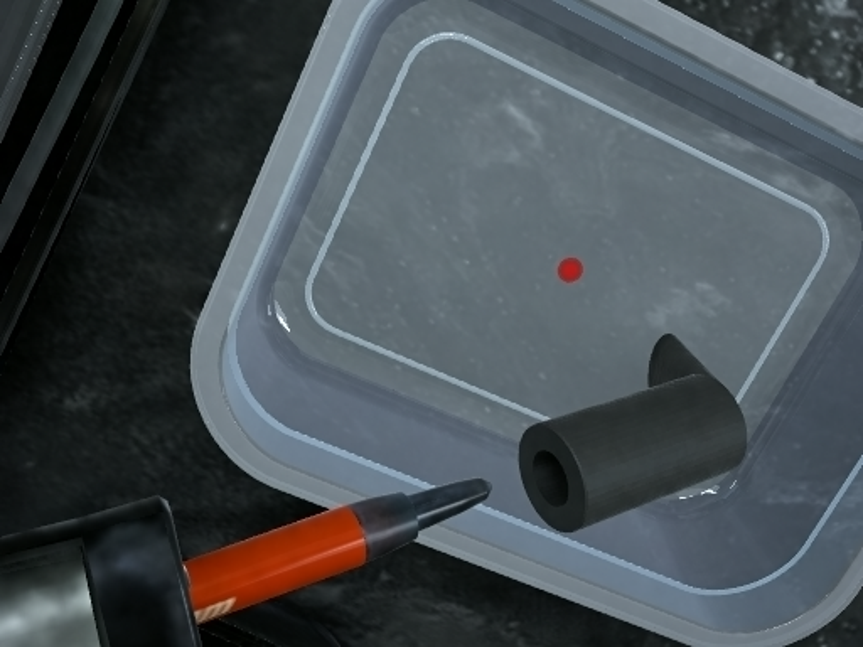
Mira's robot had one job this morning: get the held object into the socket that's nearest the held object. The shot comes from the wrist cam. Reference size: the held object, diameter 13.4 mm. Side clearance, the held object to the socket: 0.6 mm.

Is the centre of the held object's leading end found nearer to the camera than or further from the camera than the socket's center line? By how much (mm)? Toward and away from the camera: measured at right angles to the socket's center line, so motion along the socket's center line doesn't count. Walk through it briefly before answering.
Leading end at (490, 485), socket at (550, 478)
Gap along the axis ≈ 18.3 mm
Pushed straight in, it lands at (552, 464)
Its miss has a component of 7.5 px nearer to the camera
Scale that way ≈ 2.15 px/mm
Offset = 7.5 / 2.15 = 3.5 mm
Answer: 3.5 mm nearer
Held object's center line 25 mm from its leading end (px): (397, 518)
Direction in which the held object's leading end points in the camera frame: [0.85, -0.22, 0.48]
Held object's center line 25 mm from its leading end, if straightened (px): (396, 517)
